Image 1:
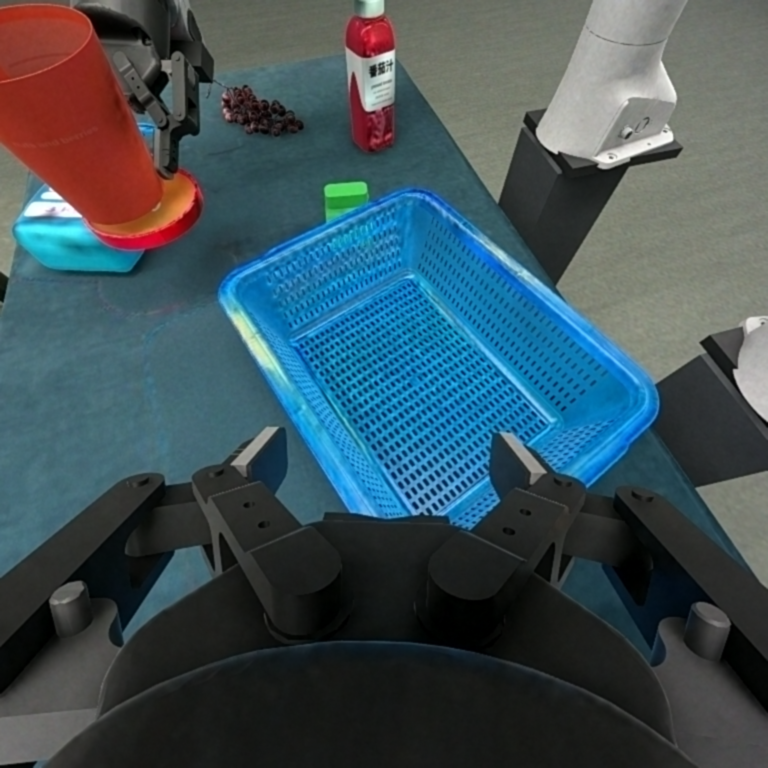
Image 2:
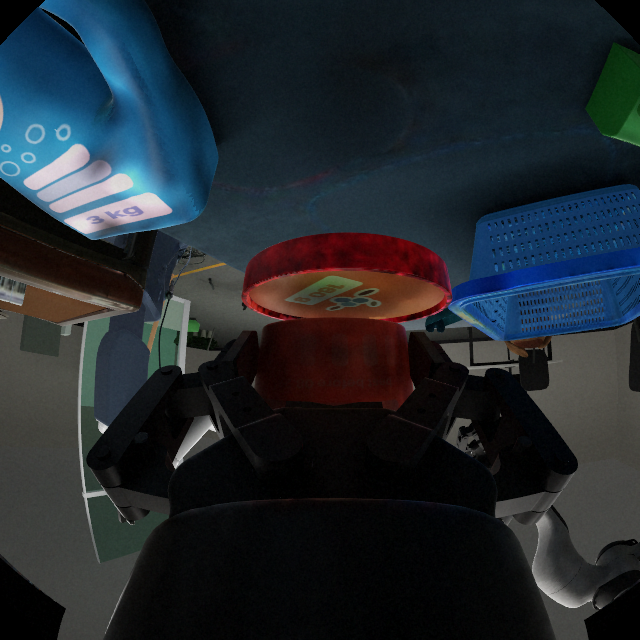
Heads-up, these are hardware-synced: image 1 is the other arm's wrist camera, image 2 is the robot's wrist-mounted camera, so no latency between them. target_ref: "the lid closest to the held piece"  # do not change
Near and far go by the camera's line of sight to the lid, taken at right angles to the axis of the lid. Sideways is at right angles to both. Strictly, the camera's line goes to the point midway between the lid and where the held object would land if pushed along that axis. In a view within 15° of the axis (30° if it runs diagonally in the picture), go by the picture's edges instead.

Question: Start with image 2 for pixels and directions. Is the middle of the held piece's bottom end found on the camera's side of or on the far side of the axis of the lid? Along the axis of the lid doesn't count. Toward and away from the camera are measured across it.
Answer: far side
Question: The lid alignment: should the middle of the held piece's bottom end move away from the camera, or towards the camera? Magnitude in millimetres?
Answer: 11.2 mm towards
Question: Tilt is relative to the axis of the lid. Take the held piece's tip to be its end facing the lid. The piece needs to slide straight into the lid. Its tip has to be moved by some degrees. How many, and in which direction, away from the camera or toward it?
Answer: 2 degrees, away from the camera.
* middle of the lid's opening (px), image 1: (140, 198)
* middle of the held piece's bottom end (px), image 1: (122, 195)
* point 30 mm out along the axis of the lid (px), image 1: (121, 169)
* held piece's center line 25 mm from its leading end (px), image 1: (104, 171)
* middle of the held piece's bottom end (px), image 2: (333, 329)
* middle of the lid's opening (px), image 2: (346, 307)
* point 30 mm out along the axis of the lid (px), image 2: (346, 361)
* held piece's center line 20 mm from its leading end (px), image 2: (333, 363)
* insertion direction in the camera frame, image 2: [0.02, -0.98, 0.20]
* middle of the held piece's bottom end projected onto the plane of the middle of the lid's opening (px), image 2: (334, 311)
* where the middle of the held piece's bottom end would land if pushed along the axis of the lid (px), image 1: (129, 205)
